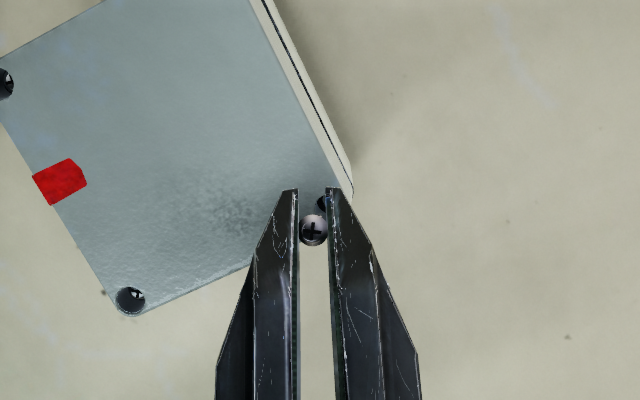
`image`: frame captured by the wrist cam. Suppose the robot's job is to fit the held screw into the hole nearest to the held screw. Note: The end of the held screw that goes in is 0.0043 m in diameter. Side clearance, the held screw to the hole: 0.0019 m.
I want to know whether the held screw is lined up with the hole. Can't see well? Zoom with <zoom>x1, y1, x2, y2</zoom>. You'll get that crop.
<zoom>280, 170, 400, 290</zoom>
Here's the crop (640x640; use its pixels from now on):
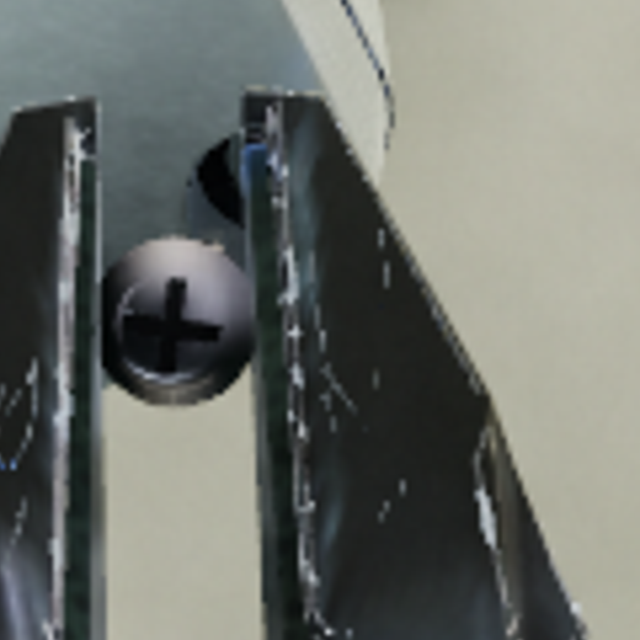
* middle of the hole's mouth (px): (266, 208)
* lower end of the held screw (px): (199, 281)
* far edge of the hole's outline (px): (256, 286)
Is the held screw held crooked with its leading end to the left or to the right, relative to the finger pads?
right
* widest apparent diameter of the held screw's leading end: 86 px
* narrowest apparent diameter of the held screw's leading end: 83 px
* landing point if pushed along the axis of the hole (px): (201, 268)
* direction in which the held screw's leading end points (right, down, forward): [0.05, -0.04, 1.00]
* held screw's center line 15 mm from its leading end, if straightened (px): (184, 380)
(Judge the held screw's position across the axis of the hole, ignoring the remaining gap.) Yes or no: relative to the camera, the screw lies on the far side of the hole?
Yes
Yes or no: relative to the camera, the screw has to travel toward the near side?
Yes
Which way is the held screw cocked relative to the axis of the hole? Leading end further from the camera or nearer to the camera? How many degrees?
13 degrees further
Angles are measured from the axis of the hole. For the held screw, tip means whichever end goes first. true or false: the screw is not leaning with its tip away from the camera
false
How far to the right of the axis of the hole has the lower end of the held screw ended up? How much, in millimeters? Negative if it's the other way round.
-2.8
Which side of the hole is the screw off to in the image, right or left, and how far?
Left, 2.8 mm
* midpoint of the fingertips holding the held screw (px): (167, 110)
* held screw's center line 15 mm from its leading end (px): (183, 308)
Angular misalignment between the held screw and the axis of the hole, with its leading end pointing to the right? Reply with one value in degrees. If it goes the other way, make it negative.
2
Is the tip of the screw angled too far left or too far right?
Too far right
